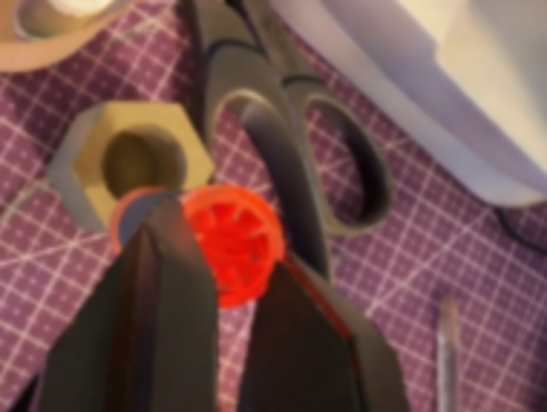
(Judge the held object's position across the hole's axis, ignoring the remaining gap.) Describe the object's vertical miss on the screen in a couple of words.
Too far down
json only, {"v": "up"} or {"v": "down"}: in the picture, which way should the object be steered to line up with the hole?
{"v": "up"}
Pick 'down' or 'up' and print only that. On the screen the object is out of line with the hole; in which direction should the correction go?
up
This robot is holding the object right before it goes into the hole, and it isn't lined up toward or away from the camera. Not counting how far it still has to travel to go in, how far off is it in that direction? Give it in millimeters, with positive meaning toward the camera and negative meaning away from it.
+5.6 mm
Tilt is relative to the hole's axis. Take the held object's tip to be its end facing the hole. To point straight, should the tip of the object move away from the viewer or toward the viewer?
toward
